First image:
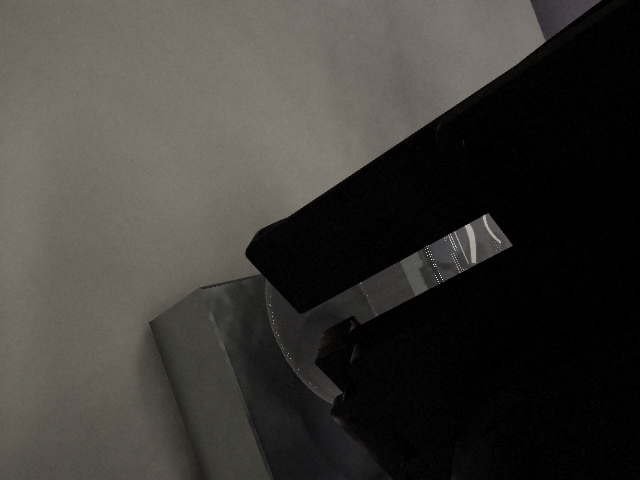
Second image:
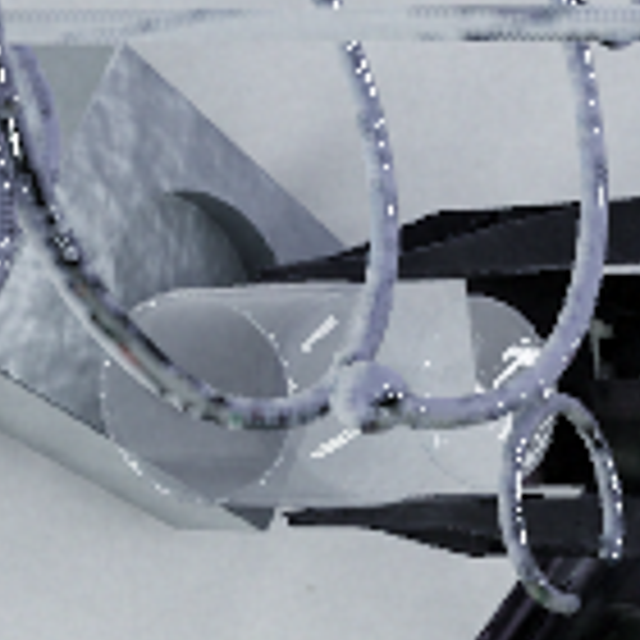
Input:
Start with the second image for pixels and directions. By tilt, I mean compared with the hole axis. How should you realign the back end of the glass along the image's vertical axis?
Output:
Tilt it down
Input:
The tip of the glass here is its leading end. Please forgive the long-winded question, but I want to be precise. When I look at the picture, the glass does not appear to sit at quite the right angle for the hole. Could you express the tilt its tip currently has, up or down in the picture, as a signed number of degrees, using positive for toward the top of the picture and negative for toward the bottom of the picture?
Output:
-3°
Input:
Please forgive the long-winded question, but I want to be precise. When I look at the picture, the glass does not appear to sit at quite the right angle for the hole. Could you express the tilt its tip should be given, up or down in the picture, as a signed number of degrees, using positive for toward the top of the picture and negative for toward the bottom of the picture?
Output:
+3°
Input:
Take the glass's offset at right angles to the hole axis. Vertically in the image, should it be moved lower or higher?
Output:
Higher
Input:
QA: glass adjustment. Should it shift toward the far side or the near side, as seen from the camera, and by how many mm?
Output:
Far side, 7 mm
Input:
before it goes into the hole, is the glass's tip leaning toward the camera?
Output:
no
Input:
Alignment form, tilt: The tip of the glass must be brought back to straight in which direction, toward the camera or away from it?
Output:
The tip must be brought back 7° toward the camera.
